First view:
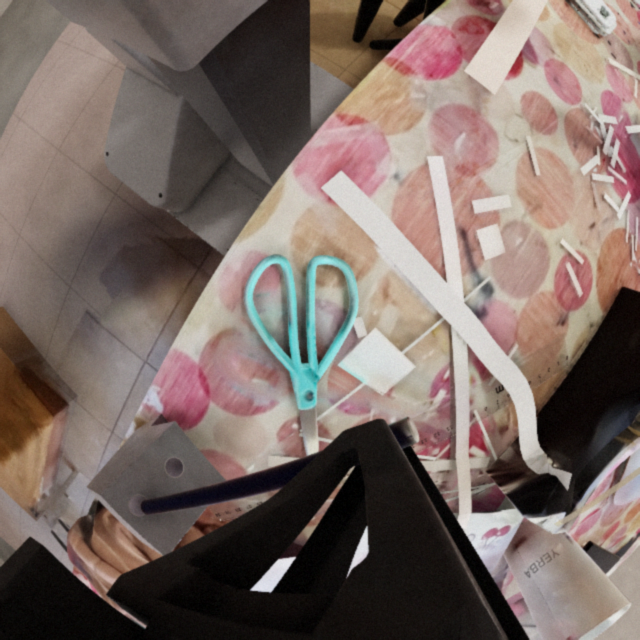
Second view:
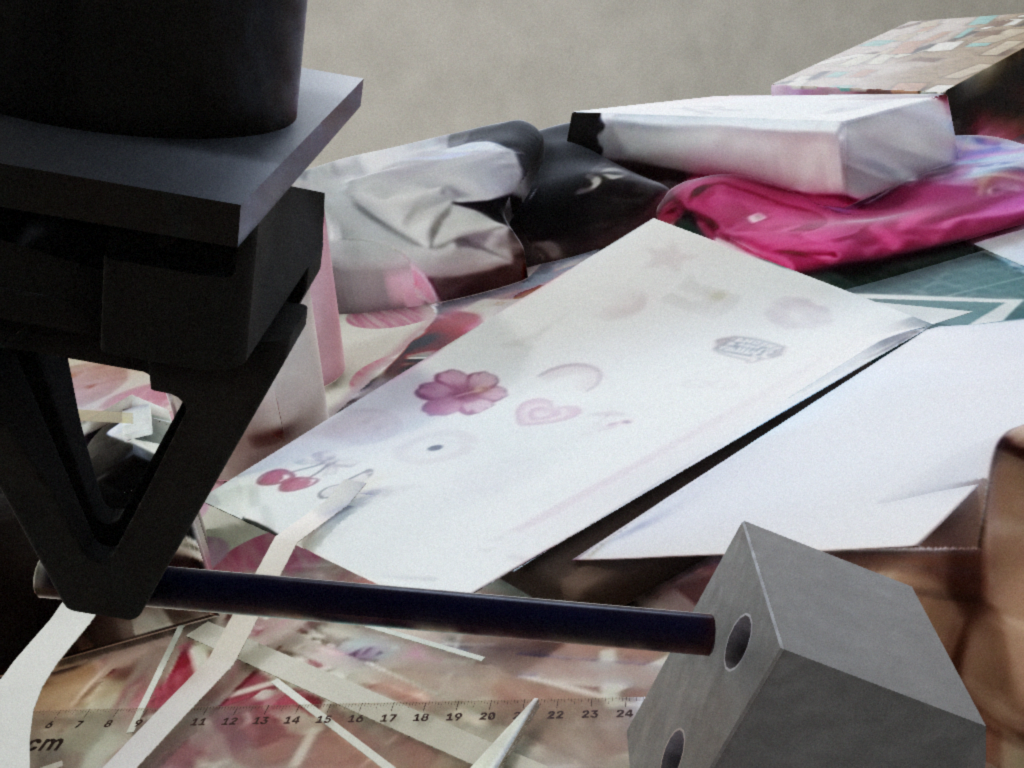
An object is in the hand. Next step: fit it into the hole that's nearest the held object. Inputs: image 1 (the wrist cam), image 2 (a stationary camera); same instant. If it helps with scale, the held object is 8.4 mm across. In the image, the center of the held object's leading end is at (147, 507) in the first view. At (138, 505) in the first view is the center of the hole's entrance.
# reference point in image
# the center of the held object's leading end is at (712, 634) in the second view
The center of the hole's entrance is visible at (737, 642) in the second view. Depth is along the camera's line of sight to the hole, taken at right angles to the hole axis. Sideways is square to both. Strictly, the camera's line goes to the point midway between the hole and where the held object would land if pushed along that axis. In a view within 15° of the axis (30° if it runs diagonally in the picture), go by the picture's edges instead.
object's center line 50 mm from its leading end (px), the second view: (464, 613)
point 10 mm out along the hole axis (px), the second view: (692, 624)
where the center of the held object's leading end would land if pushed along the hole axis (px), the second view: (732, 642)
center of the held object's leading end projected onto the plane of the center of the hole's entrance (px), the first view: (144, 506)
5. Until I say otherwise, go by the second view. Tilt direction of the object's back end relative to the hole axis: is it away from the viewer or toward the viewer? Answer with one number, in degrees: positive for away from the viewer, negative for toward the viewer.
8.3
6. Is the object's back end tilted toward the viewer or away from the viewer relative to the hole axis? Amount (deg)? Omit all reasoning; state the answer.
away, 8.3°
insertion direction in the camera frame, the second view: [0.92, 0.37, 0.11]
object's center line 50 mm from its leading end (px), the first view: (209, 495)
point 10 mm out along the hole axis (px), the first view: (145, 508)
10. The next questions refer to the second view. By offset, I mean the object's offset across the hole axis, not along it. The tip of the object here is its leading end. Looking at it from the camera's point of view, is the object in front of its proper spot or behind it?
behind
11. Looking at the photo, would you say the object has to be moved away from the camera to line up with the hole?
No
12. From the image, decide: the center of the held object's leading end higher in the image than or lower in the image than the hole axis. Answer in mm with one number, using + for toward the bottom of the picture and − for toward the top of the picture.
0
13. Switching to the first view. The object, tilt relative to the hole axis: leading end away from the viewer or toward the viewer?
toward
